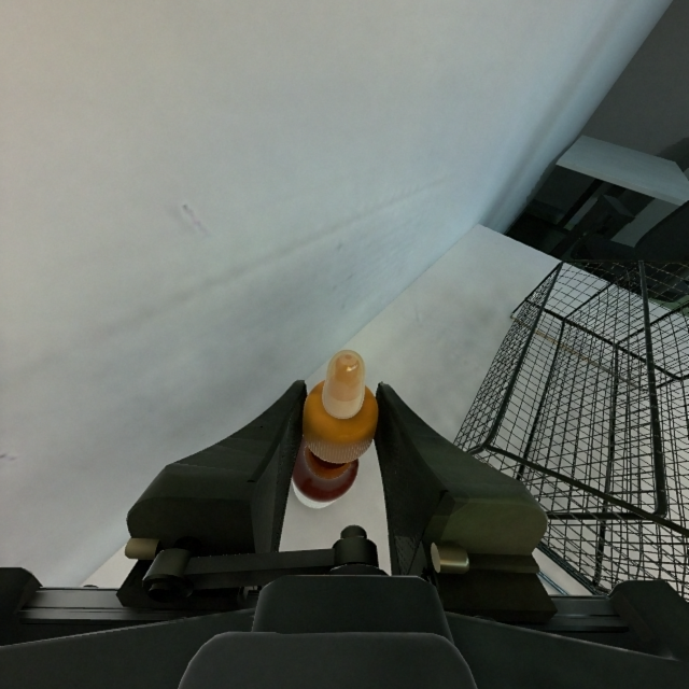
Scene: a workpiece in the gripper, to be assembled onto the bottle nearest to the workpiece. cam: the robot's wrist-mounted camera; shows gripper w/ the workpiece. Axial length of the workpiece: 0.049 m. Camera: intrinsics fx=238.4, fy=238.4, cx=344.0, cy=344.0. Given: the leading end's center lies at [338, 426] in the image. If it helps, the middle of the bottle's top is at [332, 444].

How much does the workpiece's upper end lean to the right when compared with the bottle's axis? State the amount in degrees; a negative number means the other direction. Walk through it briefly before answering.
Leading end at [338, 426]
30 mm back along its center line: [343, 387]
If it were straight, that would be at [348, 399]
The difference has a component of 5.5 px to the left
At about 2.73 px/mm, that's 5.5 / 2.73 = 2.0 mm
Its upper end leans asin(2.0 / 30) = 4° that way, so its leading end points to the right
So: -4
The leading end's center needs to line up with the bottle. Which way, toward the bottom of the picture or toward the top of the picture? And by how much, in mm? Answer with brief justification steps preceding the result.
Leading end at [338, 426], bottle at [332, 444]
Gap along the axis ≈ 32.5 mm
Pushed straight on, it lands at [332, 444]
Its miss has a component of 0.2 px toward the top of the picture
Scale that way ≈ 1.86 px/mm
Offset = 0.2 / 1.86 = 0.1 mm
So: down, 0.1 mm
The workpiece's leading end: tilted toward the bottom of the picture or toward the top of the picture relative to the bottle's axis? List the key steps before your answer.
Leading end at [338, 426]
30 mm back along its center line: [343, 387]
If it were straight, that would be at [348, 399]
The difference has a component of 11.5 px toward the top of the picture
At about 2.54 px/mm, that's 11.5 / 2.54 = 4.5 mm
Its upper end leans asin(4.5 / 30) = 9° that way, so its leading end points toward the bottom of the picture
So: down
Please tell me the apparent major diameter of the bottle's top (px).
46 px
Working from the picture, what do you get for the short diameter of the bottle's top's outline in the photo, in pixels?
43 px
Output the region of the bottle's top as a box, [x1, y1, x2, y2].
[310, 423, 353, 468]
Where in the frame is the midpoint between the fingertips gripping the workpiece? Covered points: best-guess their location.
[340, 397]
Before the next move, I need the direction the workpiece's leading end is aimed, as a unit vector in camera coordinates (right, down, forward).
[-0.07, 0.71, 0.70]
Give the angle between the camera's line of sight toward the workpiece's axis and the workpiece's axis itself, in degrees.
27°
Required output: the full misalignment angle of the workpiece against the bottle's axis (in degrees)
10°
